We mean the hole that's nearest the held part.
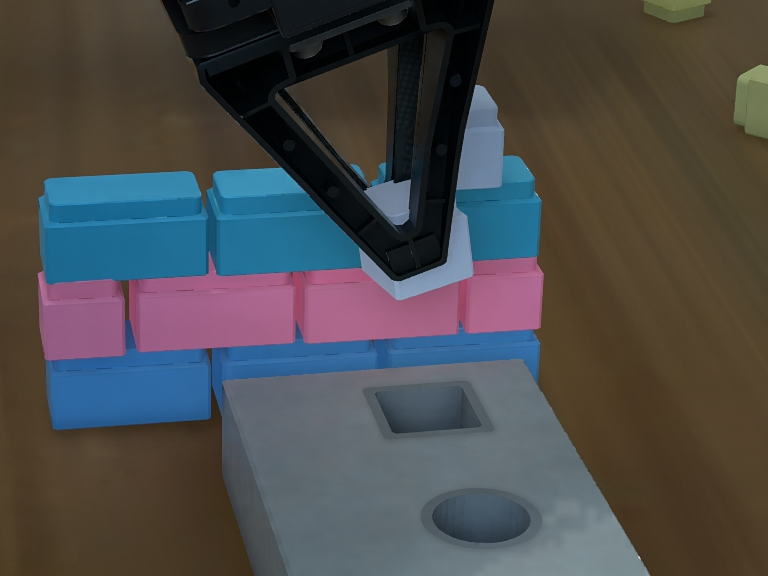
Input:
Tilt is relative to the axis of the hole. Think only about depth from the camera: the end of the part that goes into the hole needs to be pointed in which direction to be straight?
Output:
Toward the camera
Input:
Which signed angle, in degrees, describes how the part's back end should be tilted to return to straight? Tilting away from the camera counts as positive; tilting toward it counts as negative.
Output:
+3°
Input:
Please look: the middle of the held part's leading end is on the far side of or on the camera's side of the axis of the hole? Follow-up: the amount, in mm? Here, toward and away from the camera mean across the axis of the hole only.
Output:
6.3 mm to the far side
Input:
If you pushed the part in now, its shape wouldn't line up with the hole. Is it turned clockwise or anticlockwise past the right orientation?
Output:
It's turned anticlockwise past it.
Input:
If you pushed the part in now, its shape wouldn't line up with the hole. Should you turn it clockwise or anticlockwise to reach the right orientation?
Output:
Turn it clockwise.
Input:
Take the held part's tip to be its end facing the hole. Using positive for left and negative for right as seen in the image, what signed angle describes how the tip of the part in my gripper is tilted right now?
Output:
-8°
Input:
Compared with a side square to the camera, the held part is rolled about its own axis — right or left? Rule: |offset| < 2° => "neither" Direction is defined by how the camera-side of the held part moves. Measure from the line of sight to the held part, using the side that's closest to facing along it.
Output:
right
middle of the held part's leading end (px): (417, 272)
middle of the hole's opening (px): (427, 409)
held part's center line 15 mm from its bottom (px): (410, 215)
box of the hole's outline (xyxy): [373, 385, 482, 434]
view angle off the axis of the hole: 63°
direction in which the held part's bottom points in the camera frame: [0.12, 0.88, 0.46]
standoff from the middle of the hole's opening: 32.2 mm
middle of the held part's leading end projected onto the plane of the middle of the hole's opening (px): (413, 396)
